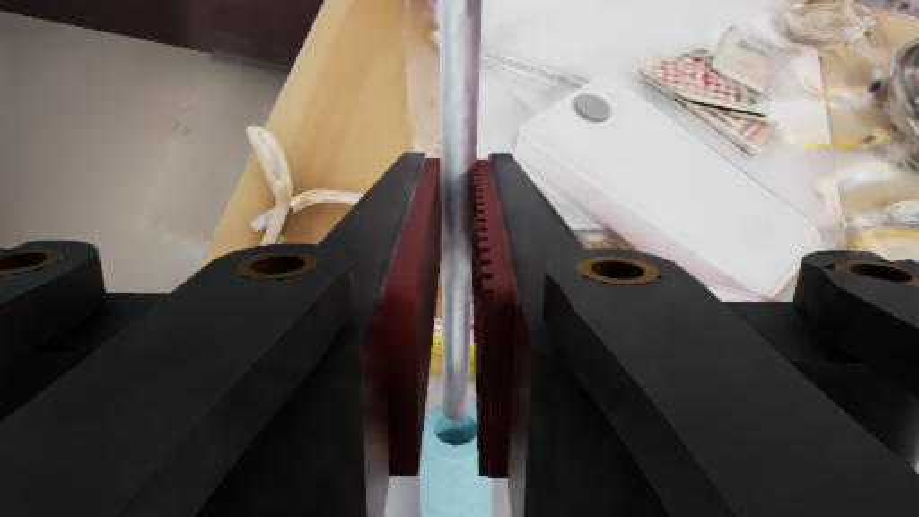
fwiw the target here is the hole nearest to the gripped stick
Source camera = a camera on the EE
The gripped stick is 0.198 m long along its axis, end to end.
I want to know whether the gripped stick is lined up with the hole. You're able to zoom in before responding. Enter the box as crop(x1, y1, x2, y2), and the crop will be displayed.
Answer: crop(350, 290, 560, 500)
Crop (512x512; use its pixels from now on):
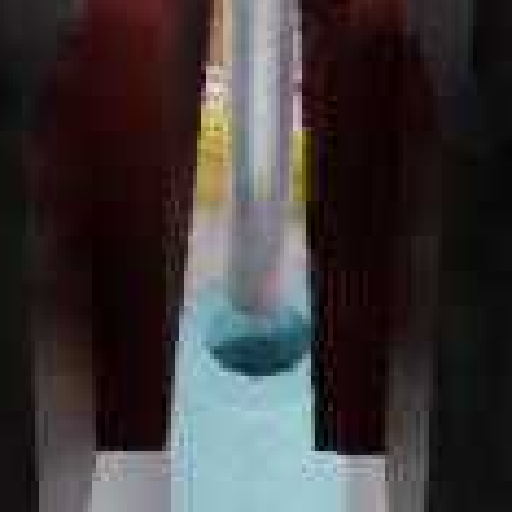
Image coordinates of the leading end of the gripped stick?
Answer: (257, 291)
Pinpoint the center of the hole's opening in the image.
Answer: (258, 336)
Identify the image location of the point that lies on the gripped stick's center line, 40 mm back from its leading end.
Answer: (260, 32)
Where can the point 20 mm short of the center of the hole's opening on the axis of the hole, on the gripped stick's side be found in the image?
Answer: (258, 197)
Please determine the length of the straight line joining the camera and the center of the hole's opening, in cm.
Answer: 17.1 cm
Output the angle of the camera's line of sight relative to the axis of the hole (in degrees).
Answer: 43.0 degrees
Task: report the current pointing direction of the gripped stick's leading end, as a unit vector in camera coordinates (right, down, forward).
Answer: [-0.01, 0.76, 0.64]
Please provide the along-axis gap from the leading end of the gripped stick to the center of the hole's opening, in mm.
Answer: 1.4 mm
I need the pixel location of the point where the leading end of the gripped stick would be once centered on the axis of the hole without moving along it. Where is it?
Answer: (258, 327)
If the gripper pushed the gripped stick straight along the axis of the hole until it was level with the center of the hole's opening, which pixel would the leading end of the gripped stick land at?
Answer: (257, 300)
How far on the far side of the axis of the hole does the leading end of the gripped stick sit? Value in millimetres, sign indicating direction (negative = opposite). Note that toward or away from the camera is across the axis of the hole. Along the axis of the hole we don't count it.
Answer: 5.2
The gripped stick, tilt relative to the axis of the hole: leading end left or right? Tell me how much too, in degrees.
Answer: left, 0.4 degrees
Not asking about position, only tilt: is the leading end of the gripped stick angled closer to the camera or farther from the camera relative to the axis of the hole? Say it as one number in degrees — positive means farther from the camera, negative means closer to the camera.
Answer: 8.4
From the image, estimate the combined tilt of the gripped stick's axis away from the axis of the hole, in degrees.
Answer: 8.4 degrees
